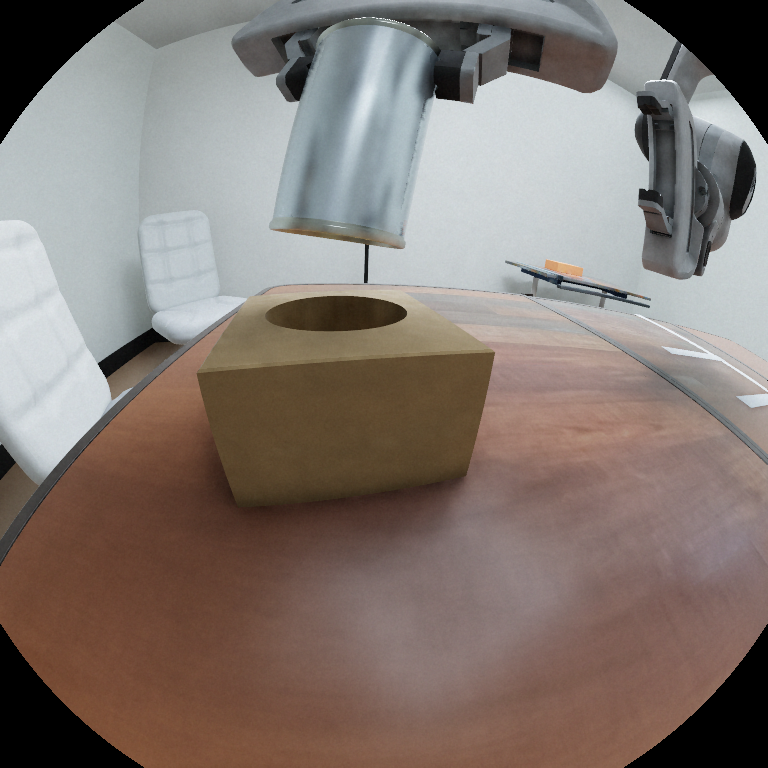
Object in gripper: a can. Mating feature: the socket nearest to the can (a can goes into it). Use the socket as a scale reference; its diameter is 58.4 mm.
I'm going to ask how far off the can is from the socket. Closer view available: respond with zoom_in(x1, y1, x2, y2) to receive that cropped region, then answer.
zoom_in(140, 0, 590, 450)
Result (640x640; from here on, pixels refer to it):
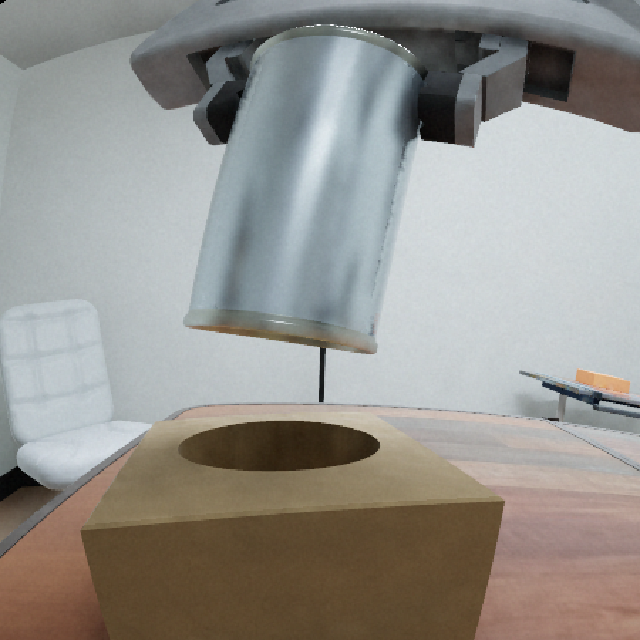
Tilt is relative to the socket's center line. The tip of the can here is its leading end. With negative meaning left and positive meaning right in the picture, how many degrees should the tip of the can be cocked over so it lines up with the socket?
9°
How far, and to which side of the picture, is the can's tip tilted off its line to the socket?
9° to the left
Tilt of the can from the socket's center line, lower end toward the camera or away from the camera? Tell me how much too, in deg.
toward, 3°
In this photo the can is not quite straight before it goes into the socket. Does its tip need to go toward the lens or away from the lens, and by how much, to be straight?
Away from the lens, 3°
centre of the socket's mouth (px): (278, 440)
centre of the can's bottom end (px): (279, 338)
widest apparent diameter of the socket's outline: 202 px
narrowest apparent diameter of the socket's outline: 50 px
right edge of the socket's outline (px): (377, 440)
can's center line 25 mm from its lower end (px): (296, 253)
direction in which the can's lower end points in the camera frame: [-0.19, 0.90, 0.38]
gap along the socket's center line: 29.6 mm
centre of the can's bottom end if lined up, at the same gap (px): (279, 338)
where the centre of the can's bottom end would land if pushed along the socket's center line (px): (279, 440)
